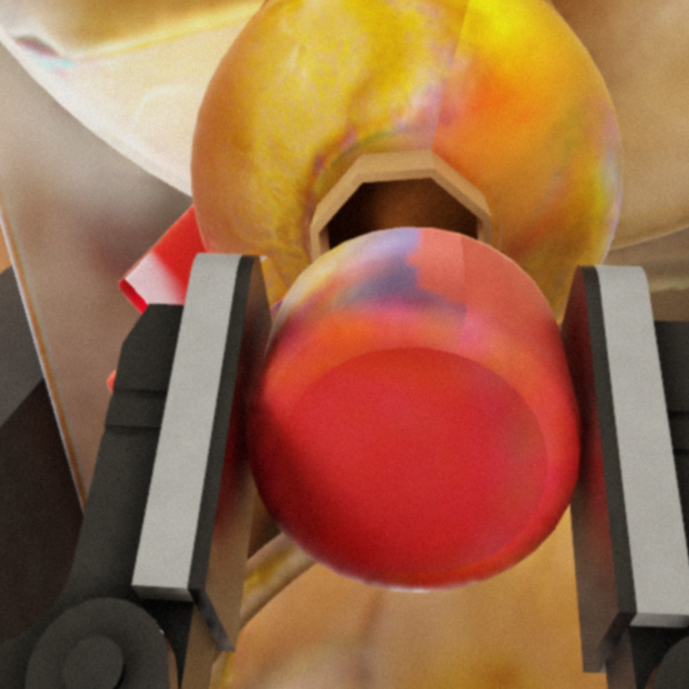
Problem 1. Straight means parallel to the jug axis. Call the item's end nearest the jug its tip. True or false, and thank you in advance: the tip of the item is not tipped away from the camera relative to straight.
True
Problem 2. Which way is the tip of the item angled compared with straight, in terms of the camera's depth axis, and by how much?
Toward the camera, 8.7°
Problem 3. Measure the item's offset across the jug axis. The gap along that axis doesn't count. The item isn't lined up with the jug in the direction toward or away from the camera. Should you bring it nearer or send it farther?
Nearer
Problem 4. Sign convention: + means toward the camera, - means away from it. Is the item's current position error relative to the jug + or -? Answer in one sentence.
The error is -.
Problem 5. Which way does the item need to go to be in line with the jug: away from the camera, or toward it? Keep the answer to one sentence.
It needs to go toward the camera.
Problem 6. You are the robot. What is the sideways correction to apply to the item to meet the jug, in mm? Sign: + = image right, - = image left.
-1 mm
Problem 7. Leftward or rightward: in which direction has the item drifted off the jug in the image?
Rightward
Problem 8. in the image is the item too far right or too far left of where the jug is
too far right
